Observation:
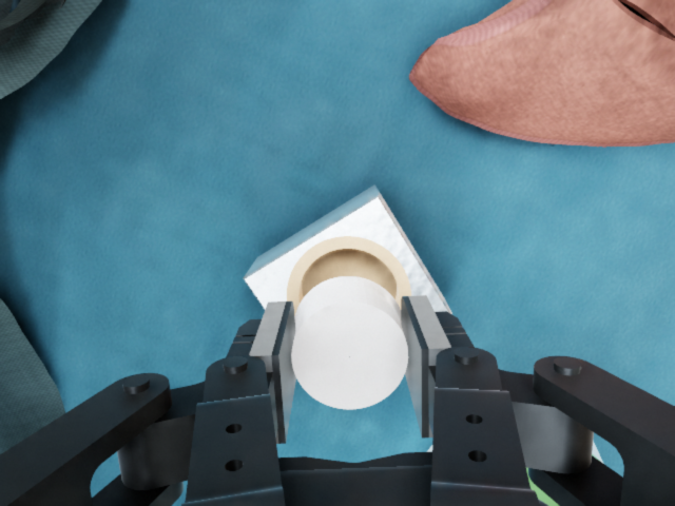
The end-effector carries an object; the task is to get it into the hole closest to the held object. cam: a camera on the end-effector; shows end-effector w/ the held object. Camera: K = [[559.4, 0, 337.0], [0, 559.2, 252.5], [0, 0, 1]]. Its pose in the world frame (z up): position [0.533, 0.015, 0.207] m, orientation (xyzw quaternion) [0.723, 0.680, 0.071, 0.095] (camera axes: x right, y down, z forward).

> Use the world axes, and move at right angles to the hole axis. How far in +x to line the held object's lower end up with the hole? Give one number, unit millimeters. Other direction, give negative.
-2

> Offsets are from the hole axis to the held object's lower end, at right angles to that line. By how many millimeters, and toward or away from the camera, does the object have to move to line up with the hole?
2 mm toward the camera.

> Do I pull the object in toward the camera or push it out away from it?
Pull it in toward the camera, 2 mm.

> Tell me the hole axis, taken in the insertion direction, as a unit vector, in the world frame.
[0.00, 0.00, -1.00]

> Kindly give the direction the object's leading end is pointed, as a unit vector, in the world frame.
[-0.01, -0.02, -1.00]

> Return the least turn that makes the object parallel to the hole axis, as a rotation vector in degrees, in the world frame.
[1, 0, 0]

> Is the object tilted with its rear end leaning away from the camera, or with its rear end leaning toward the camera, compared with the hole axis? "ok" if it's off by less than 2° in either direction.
ok
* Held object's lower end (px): (349, 330)
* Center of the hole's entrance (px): (348, 298)
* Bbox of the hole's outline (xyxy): [298, 248, 399, 345]
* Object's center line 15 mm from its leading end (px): (349, 351)
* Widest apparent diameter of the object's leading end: 112 px
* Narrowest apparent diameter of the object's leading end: 105 px
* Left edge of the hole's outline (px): (297, 296)
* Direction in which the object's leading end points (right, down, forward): [0.01, -0.24, 0.97]
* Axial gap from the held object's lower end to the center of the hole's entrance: 24 mm
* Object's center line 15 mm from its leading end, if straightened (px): (348, 351)
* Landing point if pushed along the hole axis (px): (349, 303)
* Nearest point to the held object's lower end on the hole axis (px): (348, 324)
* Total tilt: 1°
